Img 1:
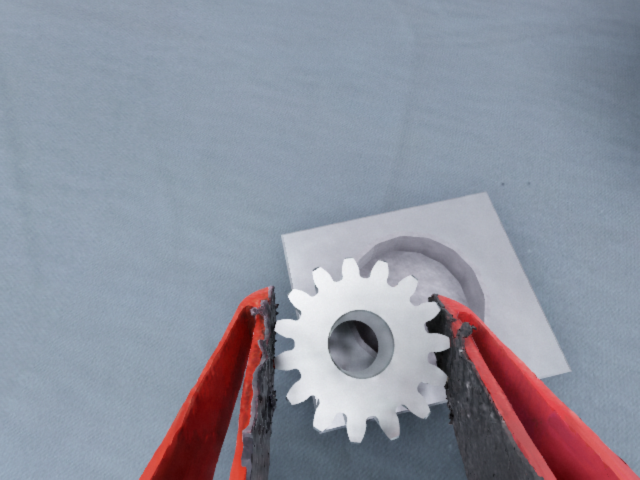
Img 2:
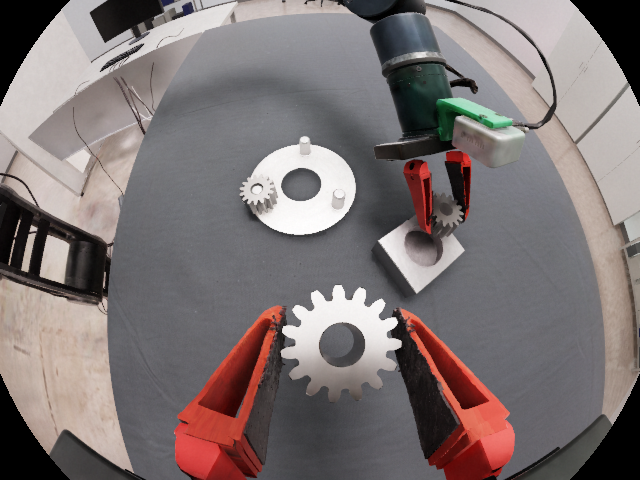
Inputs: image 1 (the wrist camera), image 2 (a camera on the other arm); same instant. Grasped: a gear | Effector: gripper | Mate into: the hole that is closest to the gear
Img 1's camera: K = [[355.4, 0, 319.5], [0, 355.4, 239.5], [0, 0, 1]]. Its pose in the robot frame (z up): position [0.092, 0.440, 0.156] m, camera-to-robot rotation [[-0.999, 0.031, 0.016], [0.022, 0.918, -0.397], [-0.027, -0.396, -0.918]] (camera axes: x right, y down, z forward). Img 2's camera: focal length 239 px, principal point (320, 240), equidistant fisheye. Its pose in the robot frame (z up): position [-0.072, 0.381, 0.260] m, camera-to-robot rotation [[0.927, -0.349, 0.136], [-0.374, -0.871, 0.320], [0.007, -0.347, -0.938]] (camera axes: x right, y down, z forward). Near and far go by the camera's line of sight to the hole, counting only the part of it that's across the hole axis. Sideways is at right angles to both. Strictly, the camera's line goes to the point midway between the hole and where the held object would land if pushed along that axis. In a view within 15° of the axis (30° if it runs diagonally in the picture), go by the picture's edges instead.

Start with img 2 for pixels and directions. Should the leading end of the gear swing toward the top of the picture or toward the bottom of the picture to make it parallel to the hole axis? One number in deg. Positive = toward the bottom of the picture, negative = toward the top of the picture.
-5.6

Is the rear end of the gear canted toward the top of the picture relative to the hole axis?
Yes

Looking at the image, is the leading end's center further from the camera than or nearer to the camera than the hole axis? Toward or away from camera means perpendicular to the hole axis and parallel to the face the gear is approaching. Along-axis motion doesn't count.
Further

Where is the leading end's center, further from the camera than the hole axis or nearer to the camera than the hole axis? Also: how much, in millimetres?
Further, 27 mm

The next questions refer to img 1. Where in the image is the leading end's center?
(353, 345)

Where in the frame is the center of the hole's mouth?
(415, 297)

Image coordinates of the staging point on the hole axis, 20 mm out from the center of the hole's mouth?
(430, 281)

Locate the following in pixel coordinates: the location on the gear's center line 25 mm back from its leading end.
(360, 343)

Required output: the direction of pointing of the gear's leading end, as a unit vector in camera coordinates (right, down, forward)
[0.02, 0.30, 0.95]

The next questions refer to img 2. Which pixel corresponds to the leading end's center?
(436, 221)

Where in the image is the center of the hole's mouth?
(424, 245)

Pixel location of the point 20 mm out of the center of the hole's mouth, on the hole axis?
(432, 238)

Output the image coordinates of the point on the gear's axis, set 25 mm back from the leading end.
(445, 209)

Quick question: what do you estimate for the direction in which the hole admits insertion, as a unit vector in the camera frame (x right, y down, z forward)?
[-0.01, 0.35, 0.94]

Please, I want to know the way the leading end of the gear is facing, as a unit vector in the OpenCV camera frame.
[0.04, 0.43, 0.90]

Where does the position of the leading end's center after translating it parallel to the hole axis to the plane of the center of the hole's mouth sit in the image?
(433, 225)

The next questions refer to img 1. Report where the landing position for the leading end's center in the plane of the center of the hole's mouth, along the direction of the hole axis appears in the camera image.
(351, 349)

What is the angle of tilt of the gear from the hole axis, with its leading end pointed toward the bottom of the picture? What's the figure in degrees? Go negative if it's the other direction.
-5.7

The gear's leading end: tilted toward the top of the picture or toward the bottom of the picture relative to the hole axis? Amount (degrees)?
Up, 5.7°
